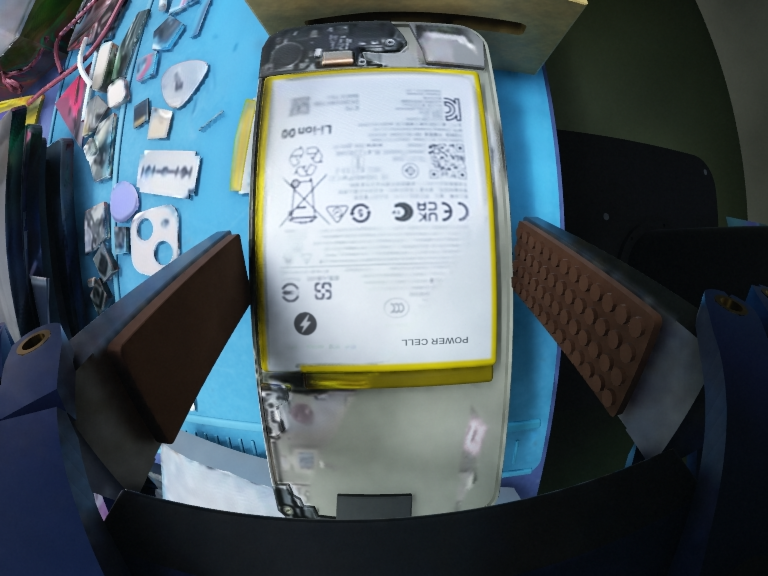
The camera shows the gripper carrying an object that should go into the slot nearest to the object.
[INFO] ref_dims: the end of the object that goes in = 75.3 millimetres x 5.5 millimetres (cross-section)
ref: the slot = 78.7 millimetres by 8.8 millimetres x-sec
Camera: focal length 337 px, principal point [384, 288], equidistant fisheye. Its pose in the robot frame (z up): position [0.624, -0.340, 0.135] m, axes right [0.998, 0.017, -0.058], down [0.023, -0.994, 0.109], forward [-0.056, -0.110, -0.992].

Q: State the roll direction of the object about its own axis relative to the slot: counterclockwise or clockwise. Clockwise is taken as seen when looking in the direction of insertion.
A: Clockwise
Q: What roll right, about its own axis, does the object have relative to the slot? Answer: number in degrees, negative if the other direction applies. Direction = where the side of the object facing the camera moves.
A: +5
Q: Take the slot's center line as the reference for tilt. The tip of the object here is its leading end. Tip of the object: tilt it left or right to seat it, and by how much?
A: Right by 2°
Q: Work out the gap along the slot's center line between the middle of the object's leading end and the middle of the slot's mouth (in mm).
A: 4.7
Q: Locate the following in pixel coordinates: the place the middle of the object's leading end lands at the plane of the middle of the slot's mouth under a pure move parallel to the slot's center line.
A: [375, 14]
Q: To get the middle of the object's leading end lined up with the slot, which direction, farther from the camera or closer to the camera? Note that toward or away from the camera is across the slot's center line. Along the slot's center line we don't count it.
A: Farther
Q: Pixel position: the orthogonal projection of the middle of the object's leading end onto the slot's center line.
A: [416, 28]
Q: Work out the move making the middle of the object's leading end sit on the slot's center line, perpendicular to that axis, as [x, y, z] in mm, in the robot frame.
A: [13.9, 0.0, -3.1]
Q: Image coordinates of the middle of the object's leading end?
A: [375, 23]
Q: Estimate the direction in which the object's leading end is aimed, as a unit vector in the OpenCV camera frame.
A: [-0.02, -1.00, -0.04]
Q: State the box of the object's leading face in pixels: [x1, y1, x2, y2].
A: [279, 19, 469, 33]
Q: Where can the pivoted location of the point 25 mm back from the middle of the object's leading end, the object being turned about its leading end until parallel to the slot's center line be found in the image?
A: [373, 83]
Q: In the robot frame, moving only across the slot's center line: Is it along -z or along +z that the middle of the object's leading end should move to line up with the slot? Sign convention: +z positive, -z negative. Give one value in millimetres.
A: -3.1
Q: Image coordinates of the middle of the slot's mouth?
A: [416, 19]
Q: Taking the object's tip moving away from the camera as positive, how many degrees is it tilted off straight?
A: 4°
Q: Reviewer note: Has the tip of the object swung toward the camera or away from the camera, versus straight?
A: The tip has swung 4° away from the camera.
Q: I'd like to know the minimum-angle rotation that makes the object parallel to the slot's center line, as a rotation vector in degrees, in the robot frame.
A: [4, 0, -2]
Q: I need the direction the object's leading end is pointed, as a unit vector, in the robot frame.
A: [-0.04, 1.00, -0.07]
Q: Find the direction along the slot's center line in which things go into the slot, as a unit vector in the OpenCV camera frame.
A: [0.02, -0.99, -0.11]
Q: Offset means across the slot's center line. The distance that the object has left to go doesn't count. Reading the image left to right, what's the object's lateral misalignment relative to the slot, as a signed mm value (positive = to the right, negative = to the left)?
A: -13.9 mm
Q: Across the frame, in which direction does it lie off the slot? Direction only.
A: left
